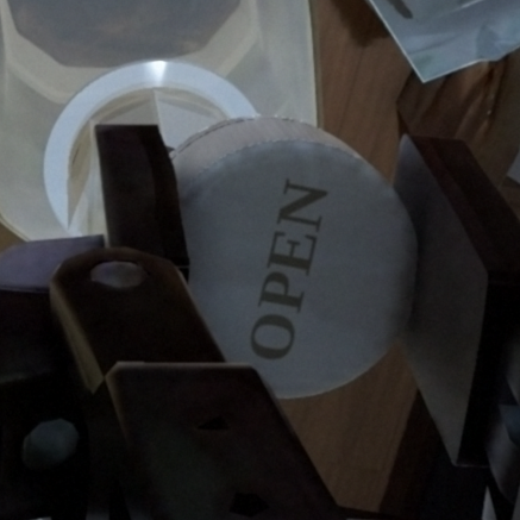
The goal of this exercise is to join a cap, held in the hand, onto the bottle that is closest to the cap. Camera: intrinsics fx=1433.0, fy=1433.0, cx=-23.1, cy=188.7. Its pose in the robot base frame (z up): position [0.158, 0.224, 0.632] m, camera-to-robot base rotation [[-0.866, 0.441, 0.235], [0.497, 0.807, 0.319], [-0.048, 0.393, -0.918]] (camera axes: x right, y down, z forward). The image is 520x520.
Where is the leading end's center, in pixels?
[258, 238]

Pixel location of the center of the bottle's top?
[166, 224]

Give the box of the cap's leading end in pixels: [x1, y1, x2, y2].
[134, 115, 383, 359]

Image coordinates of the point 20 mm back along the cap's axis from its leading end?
[287, 267]

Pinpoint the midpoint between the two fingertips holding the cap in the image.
[268, 207]

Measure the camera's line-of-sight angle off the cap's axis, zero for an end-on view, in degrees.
13°

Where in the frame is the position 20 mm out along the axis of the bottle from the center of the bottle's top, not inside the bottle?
[178, 293]

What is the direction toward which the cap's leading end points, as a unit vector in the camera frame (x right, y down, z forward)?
[0.04, -0.13, 0.99]

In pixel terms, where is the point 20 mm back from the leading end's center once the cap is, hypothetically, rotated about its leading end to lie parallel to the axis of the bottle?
[282, 314]

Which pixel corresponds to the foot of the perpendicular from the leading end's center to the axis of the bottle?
[172, 260]

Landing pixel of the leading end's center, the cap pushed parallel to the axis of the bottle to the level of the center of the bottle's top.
[247, 203]

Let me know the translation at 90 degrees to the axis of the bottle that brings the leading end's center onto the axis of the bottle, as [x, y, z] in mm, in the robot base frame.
[10.8, -2.4, 0.0]

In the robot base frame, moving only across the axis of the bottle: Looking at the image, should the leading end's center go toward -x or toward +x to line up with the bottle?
+x

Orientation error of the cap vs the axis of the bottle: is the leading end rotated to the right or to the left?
left

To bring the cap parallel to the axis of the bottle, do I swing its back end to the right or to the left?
left

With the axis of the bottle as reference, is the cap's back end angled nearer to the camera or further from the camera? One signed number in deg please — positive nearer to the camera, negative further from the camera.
+15

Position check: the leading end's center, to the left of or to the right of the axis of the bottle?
right

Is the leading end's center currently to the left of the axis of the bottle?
no
